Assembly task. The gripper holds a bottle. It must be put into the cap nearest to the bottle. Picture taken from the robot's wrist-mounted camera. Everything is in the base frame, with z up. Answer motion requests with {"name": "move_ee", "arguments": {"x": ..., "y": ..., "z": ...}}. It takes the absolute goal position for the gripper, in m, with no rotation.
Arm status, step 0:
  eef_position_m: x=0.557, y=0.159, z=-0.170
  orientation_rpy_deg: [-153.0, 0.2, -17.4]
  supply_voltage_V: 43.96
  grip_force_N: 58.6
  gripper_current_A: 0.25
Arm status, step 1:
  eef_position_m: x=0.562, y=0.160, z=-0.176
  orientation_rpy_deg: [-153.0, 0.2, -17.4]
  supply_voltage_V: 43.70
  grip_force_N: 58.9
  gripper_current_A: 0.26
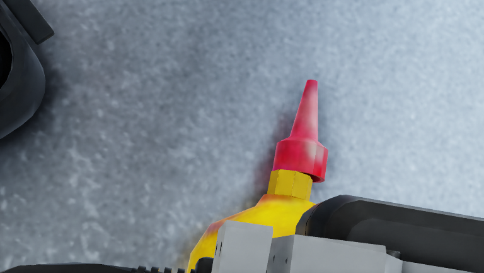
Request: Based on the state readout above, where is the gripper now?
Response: x=0.562, y=0.160, z=-0.176
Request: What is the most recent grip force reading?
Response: 58.9 N
